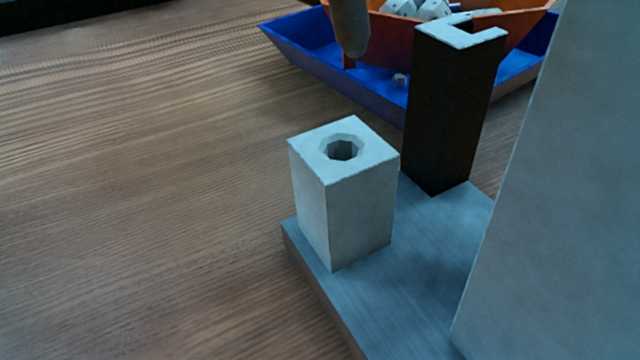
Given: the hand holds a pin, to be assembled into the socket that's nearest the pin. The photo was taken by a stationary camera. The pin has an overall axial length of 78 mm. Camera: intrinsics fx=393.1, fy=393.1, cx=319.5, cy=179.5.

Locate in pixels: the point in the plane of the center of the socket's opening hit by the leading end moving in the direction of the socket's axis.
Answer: (355, 147)

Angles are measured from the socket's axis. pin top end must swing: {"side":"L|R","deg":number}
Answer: {"side":"R","deg":8.2}

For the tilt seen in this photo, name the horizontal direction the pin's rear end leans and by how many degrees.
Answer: Left, 8.2°

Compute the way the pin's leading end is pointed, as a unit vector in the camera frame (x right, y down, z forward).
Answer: [0.21, 0.58, 0.79]

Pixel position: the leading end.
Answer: (355, 53)

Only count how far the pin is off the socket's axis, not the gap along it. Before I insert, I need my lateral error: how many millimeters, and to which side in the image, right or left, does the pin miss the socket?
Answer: 4.1 mm, right

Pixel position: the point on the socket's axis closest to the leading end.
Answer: (338, 52)

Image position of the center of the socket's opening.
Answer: (341, 146)

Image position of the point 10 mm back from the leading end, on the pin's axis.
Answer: (349, 15)

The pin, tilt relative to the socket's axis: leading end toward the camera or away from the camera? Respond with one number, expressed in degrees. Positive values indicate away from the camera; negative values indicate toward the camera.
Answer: 11.7
